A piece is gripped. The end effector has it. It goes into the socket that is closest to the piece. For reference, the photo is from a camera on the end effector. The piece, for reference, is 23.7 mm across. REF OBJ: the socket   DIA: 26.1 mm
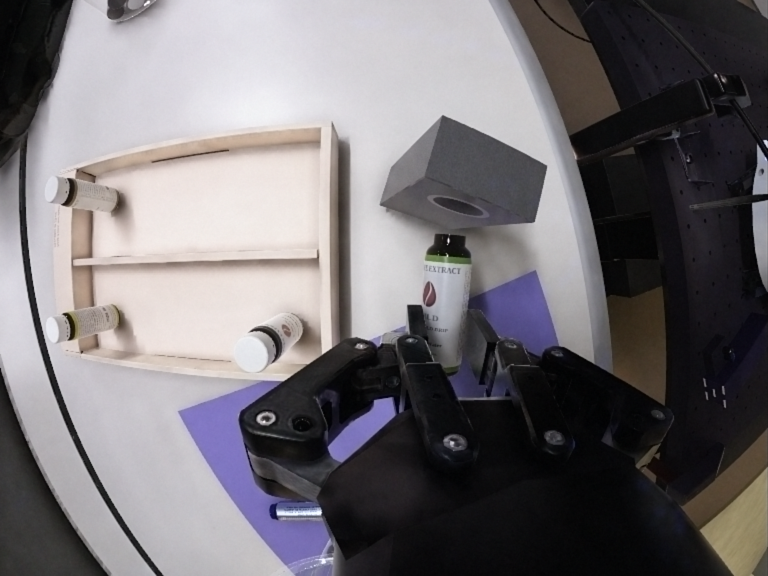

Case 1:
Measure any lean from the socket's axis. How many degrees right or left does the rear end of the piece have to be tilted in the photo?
12.4° left.
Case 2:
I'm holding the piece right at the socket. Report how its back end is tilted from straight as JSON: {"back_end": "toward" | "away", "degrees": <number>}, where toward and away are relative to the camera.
{"back_end": "away", "degrees": 4.7}
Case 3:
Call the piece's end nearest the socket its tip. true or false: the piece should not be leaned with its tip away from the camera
false
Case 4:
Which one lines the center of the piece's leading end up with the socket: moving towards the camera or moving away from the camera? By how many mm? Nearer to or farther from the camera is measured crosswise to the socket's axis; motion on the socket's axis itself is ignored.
Can't tell exactly from this view: somewhere between 2.0 mm towards and 8.0 mm away. A closer look or another angle would help.
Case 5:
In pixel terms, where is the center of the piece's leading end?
x=450, y=235
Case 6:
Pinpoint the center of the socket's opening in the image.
x=458, y=206
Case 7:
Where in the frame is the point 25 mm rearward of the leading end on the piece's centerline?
x=446, y=285
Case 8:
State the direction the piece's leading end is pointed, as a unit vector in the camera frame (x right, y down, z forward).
[0.07, -0.99, -0.12]
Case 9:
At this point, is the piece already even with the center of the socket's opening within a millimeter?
no
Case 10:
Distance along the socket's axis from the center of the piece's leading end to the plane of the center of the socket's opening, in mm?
15.0 mm
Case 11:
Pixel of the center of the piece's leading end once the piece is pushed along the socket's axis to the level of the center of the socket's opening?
x=458, y=206
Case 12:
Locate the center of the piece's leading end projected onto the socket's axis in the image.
x=449, y=235
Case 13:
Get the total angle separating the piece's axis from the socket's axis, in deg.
13.3
